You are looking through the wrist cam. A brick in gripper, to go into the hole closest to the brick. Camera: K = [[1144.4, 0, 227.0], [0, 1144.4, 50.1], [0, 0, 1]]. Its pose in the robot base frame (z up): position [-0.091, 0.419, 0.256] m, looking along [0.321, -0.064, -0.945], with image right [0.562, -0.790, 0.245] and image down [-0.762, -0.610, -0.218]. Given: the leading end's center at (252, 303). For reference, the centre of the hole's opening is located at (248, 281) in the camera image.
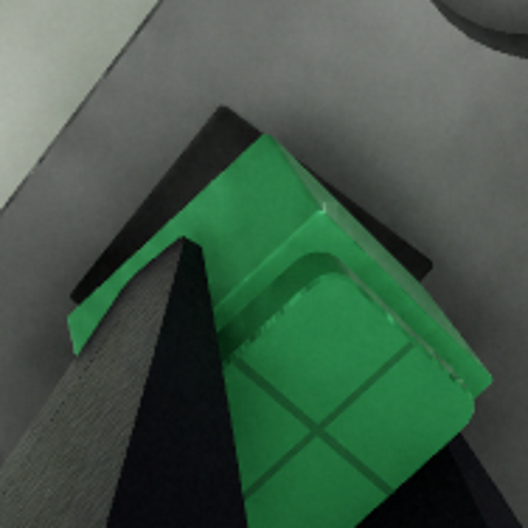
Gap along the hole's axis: 10.4 mm
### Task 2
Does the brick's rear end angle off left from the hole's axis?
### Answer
No
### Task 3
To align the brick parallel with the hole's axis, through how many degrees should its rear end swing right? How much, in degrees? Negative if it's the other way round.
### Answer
-21
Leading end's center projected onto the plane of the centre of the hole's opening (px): (258, 267)
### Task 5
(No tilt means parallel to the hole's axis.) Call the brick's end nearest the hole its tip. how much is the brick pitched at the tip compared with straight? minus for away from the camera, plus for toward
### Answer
+3°
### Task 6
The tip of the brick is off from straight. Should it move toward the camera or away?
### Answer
away
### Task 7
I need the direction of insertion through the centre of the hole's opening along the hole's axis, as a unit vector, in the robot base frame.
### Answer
[0.54, 0.00, -0.84]
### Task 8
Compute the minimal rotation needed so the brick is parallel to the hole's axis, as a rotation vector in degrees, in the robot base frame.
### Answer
[-17, -7, -11]
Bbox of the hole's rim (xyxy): [67, 102, 436, 447]
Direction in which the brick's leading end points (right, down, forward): [-0.25, -0.33, 0.91]
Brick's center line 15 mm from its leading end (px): (290, 377)
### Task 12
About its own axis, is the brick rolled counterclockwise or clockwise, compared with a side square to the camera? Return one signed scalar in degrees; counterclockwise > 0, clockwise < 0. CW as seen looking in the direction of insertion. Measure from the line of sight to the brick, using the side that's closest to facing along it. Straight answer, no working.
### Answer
18
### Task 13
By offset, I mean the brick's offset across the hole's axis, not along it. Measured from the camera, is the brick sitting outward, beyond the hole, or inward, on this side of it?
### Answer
Inward
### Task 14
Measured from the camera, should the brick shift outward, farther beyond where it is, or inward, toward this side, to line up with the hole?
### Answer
Outward
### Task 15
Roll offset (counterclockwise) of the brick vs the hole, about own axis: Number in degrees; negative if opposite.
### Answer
-11
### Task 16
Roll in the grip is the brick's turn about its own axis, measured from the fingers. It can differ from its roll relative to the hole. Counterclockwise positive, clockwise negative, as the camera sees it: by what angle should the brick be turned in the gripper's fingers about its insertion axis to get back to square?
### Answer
10°
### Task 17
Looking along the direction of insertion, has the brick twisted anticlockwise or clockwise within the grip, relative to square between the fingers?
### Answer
clockwise
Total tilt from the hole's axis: 21°
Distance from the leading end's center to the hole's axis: 2.4 mm
